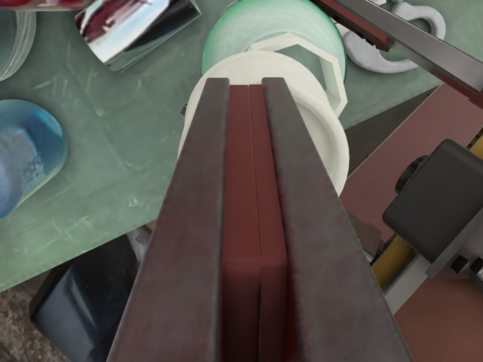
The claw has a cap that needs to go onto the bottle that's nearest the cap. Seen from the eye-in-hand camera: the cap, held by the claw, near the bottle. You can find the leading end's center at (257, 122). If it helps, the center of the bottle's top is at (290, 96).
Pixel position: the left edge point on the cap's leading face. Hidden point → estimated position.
(186, 122)
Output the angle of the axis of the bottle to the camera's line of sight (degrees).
13 degrees
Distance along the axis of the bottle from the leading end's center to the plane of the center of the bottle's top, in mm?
Can't tell exactly when looking along the axis: roughly 0 to 8 mm. A look from the side would settle it.
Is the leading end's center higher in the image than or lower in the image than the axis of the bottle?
lower
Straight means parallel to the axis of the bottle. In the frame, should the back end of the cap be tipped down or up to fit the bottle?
up
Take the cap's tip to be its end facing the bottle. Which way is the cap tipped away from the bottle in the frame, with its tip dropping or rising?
rising
